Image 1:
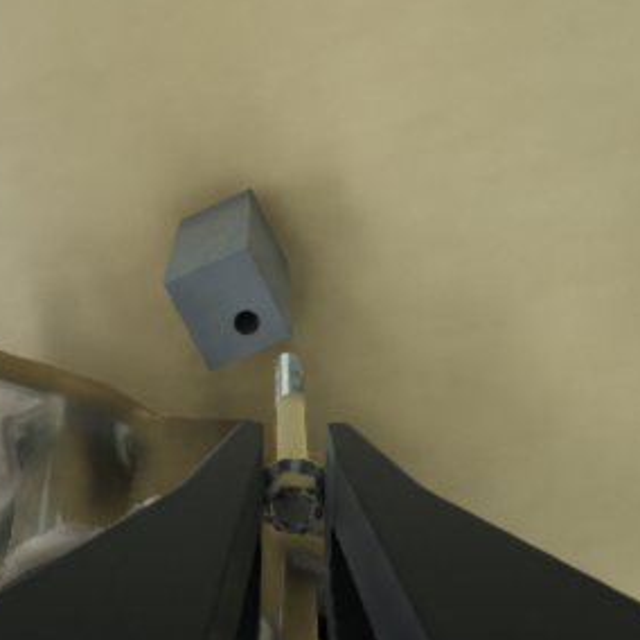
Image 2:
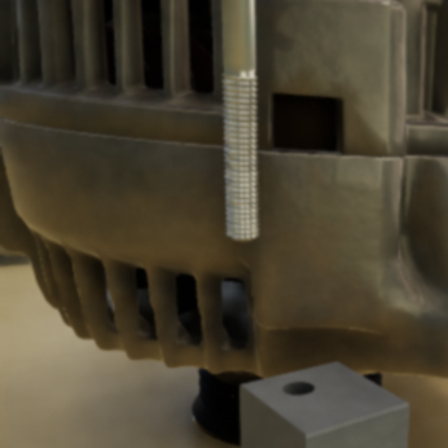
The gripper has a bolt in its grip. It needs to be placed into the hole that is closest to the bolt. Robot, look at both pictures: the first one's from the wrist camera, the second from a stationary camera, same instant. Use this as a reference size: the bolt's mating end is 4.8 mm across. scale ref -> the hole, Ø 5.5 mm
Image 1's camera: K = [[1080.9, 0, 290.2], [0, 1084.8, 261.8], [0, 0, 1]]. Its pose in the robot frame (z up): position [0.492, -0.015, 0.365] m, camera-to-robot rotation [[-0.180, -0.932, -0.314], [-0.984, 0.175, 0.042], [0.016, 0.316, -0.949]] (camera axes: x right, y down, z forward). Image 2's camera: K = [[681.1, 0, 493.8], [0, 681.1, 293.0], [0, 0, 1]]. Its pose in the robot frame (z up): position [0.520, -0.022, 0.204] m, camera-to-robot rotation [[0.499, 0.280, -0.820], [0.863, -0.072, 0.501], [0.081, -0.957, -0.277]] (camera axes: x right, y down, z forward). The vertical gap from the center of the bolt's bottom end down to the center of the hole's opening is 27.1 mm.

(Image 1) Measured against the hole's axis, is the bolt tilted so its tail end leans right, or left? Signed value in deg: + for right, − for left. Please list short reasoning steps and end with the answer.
Leading end at (288, 363)
50 mm back along its center line: (292, 468)
If it were straight, that would be at (293, 505)
The difference has a component of 1.8 px left
At about 7.01 px/mm, that's 1.8 / 7.01 = 0.3 mm
Its tail end leans asin(0.3 / 50) = 0° that way
So: 0
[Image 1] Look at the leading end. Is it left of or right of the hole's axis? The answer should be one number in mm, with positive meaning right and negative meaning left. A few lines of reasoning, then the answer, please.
Leading end at (288, 363), hole at (246, 322)
Gap along the axis ≈ 27.1 mm
Pushed straight in, it lands at (287, 311)
Its miss has a component of 40.1 px right
Scale that way ≈ 4.73 px/mm
Offset = 40.1 / 4.73 = 8.5 mm
So: 8.5
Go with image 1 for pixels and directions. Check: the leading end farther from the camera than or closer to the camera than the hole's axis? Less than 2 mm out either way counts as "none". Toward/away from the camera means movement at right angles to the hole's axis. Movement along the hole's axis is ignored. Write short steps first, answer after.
Image 1: leading end at (288, 363), hole at (246, 322)
Image 2: leading end at (243, 237), hole at (298, 388)
Let g be the gap along the axis, d the offset away from image 1's camera, and s the offset to the right in image 1
s ≈ 8.5 mm
In image 1 it looks 7.1 mm out along the axis: 0.37 g + 0.93 d - 0.05 s = 7.1
In image 2 it looks 23.4 mm out along the axis: 0.91 g + 0.41 d - 0.02 s = 23.4
Solving: g = 27.1 mm, d = -2.7 mm
So: closer
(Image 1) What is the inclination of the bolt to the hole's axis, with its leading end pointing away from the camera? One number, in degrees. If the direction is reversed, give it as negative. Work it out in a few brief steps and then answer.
If it were straight, the bolt would be seen about 24° from end-on
It's seen about 17° from end-on
Its tail end leans 24 - 17 = 7° closer to the camera, so its leading end points farther from the camera
So: 7
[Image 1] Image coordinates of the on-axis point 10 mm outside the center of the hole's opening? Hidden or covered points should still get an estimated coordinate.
(245, 340)
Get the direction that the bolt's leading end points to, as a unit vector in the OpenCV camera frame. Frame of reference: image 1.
[-0.01, -0.21, 0.98]
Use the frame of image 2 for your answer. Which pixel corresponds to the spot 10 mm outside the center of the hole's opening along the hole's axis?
(298, 334)
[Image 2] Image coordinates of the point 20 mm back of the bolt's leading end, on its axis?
(240, 106)
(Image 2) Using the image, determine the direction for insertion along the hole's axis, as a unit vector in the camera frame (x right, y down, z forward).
[-0.08, 0.96, 0.28]
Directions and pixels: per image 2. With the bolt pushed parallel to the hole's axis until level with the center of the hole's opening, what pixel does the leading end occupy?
(246, 398)
